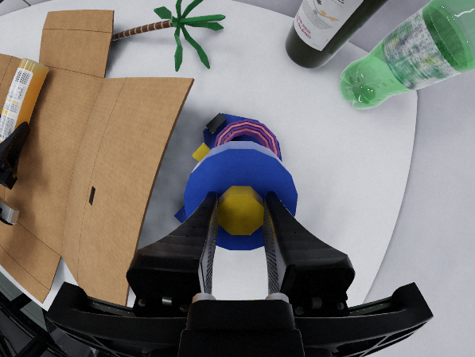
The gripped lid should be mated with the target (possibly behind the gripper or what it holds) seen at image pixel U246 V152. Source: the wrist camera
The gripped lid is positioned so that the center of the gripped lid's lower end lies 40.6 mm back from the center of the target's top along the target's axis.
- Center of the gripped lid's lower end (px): [240, 189]
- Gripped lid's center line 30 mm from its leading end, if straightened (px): [243, 194]
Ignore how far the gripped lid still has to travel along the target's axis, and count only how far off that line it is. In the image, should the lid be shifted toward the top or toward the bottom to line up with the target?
Toward the top
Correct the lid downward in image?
No
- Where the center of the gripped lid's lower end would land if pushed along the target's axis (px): [238, 184]
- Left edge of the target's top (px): [212, 152]
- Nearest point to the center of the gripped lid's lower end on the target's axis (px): [251, 148]
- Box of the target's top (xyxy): [212, 119, 279, 186]
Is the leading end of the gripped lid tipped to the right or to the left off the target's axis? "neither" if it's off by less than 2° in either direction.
Right
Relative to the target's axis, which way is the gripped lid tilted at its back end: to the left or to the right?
Left
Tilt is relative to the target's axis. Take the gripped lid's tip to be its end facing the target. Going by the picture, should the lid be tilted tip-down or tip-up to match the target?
tip-down
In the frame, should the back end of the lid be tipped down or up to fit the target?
up
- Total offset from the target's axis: 0.0303 m
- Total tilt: 16.9°
